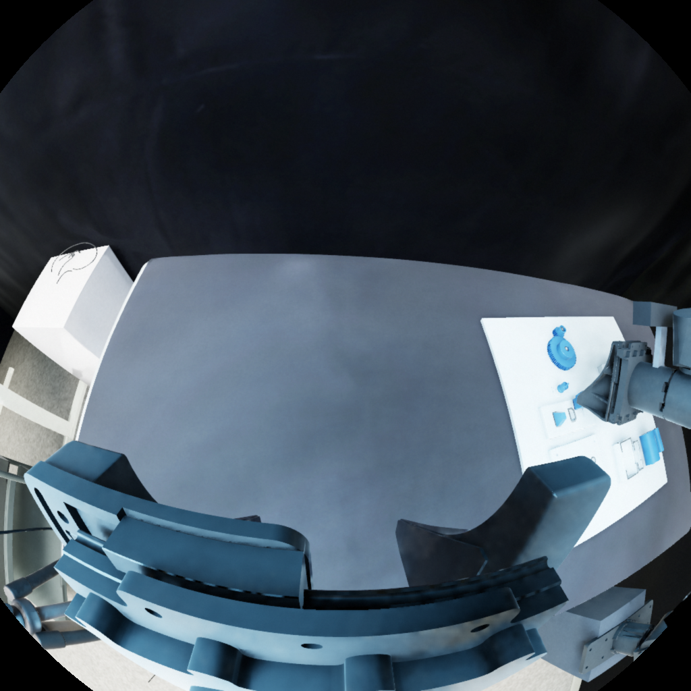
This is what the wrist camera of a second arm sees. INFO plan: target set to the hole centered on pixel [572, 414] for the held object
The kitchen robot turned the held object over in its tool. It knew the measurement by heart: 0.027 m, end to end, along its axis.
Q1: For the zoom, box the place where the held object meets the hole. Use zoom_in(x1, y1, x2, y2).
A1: zoom_in(520, 360, 620, 460)
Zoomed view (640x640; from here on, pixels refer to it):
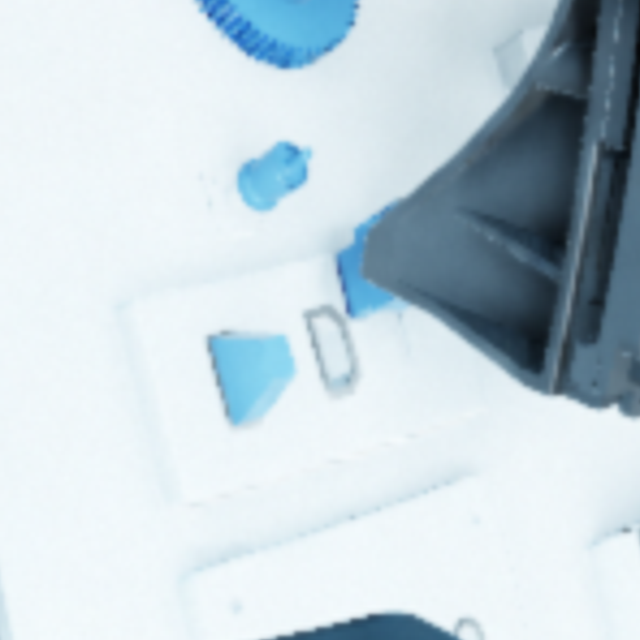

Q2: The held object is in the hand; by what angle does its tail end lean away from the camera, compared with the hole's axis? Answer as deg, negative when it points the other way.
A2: 2

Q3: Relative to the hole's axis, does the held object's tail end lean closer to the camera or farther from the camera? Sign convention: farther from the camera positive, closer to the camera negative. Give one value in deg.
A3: 2
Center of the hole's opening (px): (334, 351)
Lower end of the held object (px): (351, 288)
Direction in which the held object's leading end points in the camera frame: [-0.06, 0.54, 0.84]
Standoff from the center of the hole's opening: 12 mm
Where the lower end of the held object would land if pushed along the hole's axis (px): (319, 305)
